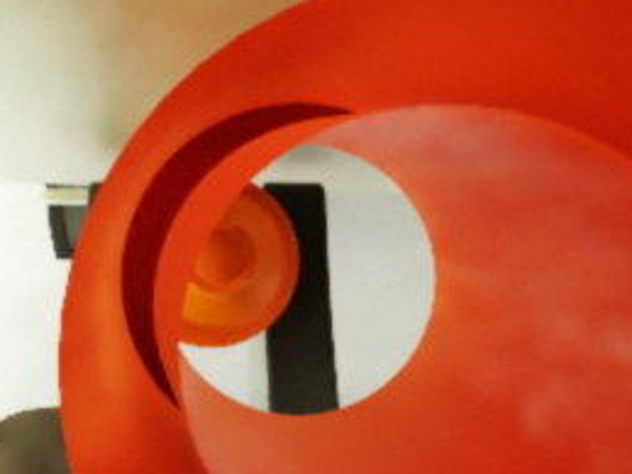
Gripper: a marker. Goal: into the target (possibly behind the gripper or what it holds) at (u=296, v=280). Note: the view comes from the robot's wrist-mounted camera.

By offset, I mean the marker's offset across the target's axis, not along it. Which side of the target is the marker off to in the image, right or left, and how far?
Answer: Left, 2.1 mm
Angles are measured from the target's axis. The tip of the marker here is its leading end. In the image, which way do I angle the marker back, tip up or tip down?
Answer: Tip down
